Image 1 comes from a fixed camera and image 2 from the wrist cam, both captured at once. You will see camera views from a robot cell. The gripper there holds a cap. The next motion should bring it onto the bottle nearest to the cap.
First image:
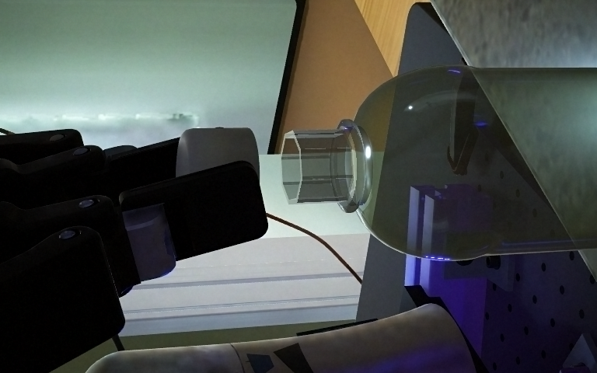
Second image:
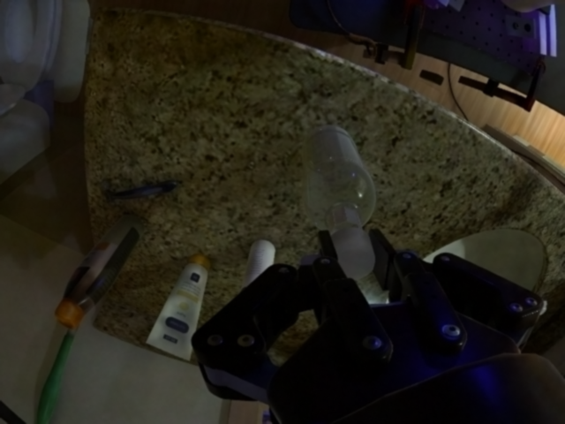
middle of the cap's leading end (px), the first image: (248, 175)
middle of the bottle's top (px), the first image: (290, 167)
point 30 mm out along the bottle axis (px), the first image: (190, 170)
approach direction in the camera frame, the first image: [0.96, -0.03, 0.29]
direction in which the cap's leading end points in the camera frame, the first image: [0.96, -0.01, 0.28]
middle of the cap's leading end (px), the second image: (348, 244)
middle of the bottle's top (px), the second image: (346, 234)
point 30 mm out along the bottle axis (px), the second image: (353, 266)
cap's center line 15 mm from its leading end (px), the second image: (352, 261)
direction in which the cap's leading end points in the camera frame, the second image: [0.03, -0.57, 0.82]
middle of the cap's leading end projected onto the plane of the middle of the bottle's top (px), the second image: (345, 231)
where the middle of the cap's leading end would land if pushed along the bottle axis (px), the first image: (290, 174)
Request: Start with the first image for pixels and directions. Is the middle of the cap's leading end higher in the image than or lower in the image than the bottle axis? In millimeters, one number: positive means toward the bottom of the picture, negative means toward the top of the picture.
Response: 2.0
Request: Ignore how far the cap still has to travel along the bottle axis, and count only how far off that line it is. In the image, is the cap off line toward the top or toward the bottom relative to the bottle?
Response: Toward the bottom
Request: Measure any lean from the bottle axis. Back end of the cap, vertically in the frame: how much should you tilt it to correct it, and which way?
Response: 2°, down
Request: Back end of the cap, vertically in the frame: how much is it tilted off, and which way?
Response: 2°, up
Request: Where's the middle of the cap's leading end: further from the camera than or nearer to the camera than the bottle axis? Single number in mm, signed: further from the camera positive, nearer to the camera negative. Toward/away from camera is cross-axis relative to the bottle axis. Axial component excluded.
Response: 0.0
